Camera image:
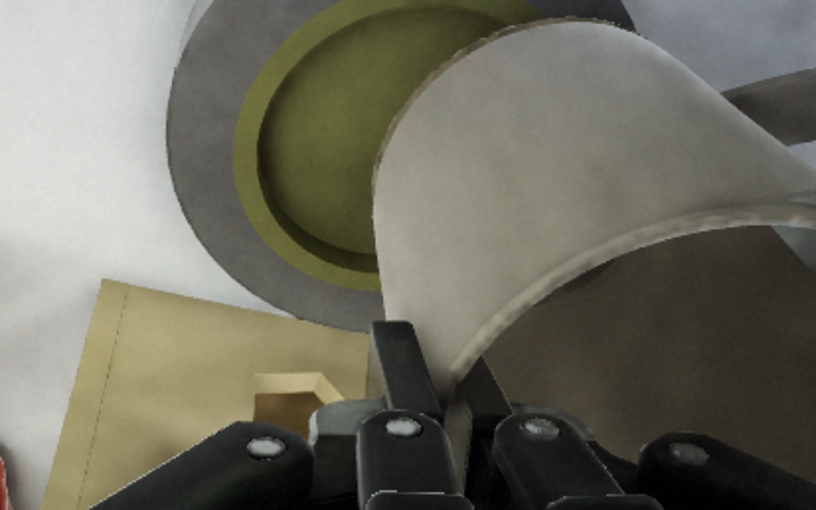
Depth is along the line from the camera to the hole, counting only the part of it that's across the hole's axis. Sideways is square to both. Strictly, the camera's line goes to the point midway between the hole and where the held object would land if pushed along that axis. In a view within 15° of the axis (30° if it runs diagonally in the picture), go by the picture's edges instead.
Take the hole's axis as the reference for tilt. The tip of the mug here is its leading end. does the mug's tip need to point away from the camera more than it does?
no

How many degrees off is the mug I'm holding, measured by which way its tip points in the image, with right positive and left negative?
-3°

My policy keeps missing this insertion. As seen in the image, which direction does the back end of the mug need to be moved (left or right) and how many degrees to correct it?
Left, 3 degrees

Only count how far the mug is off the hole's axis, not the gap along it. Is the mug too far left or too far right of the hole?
right

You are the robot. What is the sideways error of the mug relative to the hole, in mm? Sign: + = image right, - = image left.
+28.9 mm

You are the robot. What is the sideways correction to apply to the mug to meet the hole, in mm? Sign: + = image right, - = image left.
-28.9 mm
